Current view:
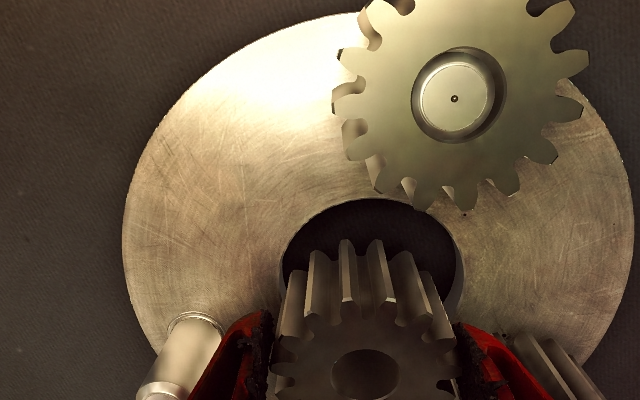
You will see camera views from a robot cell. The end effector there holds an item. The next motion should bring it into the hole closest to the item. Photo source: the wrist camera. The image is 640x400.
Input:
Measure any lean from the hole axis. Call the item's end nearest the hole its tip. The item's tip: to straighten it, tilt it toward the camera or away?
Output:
Away, by 2°.
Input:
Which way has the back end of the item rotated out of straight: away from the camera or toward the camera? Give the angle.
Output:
Away from the camera, 2°
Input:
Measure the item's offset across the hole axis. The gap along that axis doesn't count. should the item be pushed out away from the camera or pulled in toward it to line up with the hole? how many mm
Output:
pulled in toward the camera, 5.2 mm
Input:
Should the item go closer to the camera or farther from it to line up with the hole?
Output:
Closer
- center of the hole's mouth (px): (370, 285)
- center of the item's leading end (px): (359, 304)
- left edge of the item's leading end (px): (283, 312)
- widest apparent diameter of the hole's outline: 185 px
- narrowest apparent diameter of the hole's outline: 157 px
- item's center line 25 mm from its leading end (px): (365, 376)
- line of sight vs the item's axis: 38°
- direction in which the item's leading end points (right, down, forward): [0.03, -0.39, 0.92]
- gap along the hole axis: 1.2 mm
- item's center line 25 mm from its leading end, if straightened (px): (365, 373)
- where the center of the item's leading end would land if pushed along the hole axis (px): (358, 302)
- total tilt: 2°
